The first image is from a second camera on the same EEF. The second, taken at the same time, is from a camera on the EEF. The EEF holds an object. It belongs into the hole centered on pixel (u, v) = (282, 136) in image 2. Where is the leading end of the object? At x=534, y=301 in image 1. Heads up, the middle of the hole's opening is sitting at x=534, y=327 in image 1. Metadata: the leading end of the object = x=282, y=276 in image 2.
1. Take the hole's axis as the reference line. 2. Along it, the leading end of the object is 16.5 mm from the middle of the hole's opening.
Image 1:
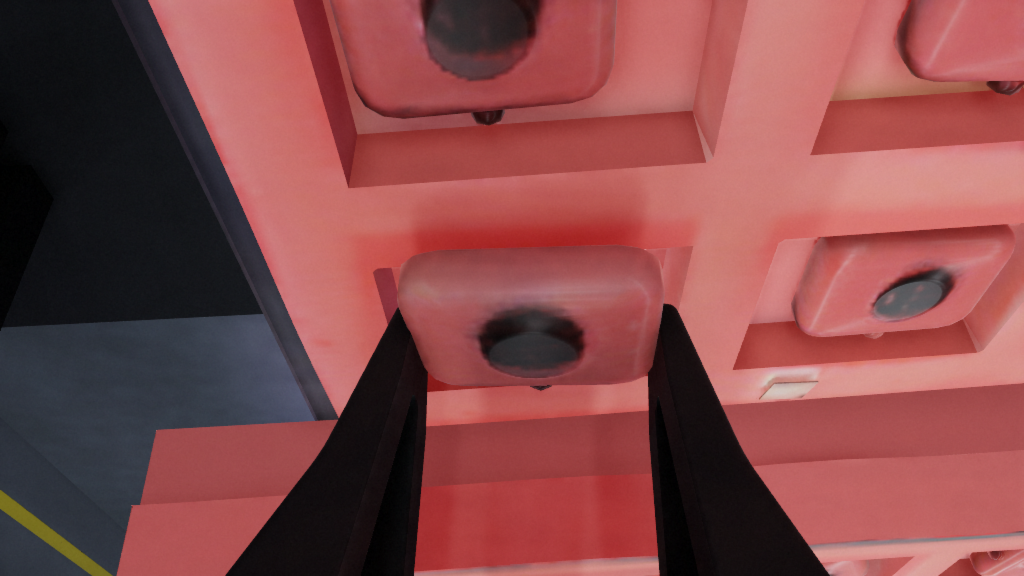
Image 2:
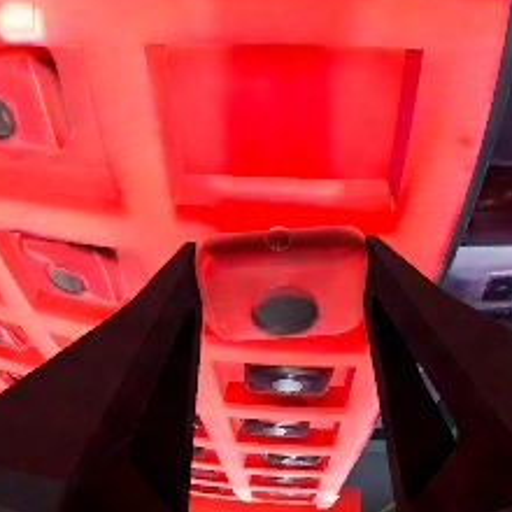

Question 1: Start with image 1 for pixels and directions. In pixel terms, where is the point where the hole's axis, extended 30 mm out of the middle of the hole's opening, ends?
x=547, y=456
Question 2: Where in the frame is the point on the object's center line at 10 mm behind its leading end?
x=533, y=354
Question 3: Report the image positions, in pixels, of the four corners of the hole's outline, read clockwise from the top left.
x=370, y=267, x=694, y=245, x=663, y=374, x=406, y=393
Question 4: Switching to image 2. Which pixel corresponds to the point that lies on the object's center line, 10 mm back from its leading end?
x=284, y=306
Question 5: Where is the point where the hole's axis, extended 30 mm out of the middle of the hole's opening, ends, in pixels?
x=273, y=226
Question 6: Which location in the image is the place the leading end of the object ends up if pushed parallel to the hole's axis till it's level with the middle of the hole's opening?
x=285, y=230
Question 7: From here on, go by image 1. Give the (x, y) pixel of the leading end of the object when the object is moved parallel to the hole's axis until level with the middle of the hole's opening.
x=526, y=228
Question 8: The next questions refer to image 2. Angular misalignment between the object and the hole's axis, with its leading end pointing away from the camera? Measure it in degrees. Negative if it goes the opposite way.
6
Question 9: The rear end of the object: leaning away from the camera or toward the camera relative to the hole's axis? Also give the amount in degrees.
Toward, 6°
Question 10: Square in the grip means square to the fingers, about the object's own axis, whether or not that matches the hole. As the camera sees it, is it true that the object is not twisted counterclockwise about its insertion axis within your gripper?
No
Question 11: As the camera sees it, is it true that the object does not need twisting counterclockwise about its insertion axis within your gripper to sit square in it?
Yes
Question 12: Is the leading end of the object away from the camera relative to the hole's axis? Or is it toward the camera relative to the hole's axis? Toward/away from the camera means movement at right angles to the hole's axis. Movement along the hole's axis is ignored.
Away
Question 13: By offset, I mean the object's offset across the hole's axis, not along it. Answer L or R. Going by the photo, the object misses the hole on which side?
R
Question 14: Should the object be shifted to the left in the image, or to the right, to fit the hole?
It should be shifted to the left.
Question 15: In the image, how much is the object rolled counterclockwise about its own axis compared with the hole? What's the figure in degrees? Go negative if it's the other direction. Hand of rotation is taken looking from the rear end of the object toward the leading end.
4
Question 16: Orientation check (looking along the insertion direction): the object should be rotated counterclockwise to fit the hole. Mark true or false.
False
